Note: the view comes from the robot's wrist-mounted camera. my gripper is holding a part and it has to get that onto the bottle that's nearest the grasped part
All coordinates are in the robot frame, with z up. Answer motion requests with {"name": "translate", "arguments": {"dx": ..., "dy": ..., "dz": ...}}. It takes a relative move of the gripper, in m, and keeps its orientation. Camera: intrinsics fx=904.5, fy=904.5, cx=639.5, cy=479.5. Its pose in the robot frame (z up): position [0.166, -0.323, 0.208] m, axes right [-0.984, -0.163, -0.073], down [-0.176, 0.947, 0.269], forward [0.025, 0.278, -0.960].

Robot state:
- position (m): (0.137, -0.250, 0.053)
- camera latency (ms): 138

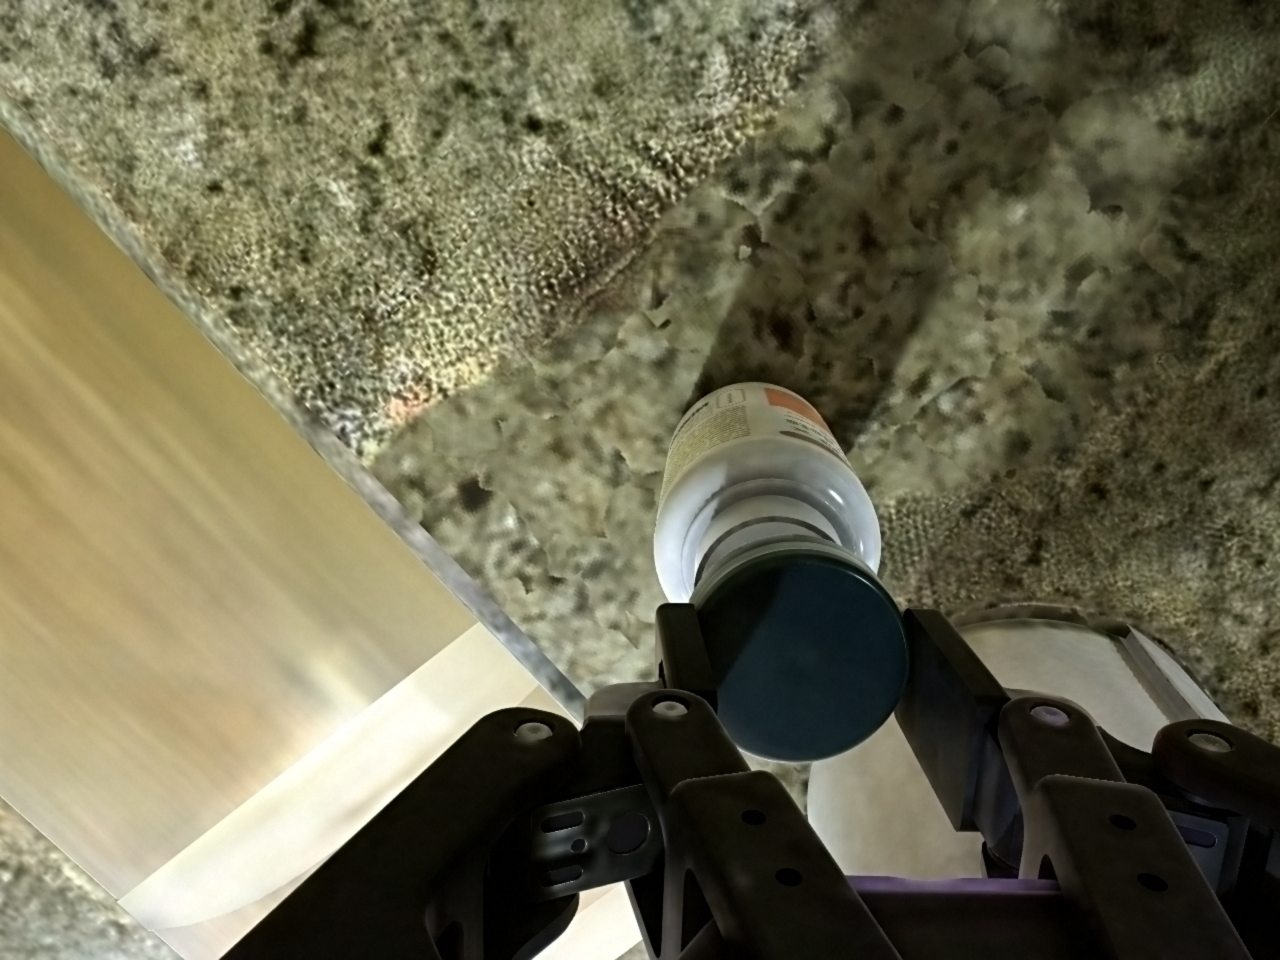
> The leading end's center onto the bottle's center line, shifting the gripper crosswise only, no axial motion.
{"name": "translate", "arguments": {"dx": 0.003, "dy": -0.005, "dz": 0.000}}
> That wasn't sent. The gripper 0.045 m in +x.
{"name": "translate", "arguments": {"dx": 0.045, "dy": 0.000, "dz": 0.000}}
